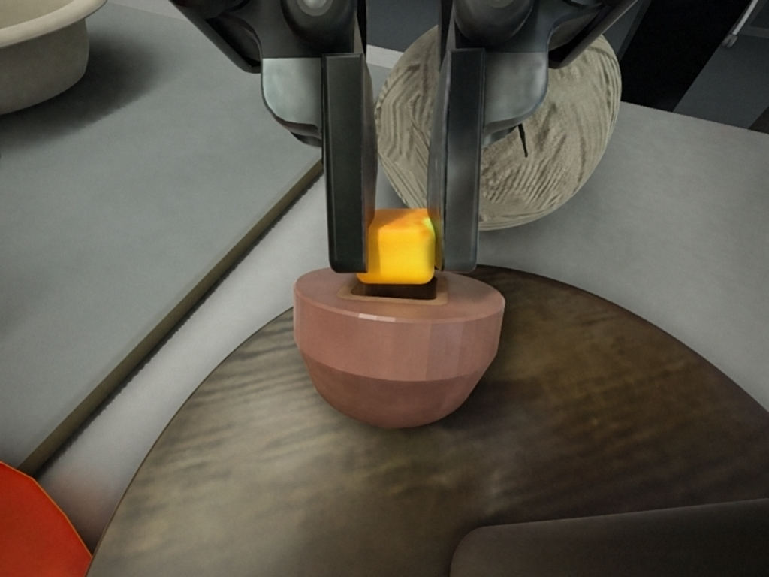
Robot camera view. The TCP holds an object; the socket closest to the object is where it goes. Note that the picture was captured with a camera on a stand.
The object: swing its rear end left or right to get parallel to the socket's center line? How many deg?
4° right
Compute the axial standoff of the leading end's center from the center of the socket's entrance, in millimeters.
3.6
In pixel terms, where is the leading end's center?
(400, 269)
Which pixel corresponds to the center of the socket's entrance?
(398, 284)
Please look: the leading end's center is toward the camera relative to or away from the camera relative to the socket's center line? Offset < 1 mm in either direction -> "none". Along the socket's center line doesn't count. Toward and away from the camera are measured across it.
none
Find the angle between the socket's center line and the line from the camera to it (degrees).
76
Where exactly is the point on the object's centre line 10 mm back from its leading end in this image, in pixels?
(400, 226)
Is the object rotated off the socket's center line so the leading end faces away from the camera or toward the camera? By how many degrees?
11° away
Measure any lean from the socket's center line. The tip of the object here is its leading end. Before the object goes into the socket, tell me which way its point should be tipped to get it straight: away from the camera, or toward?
Toward
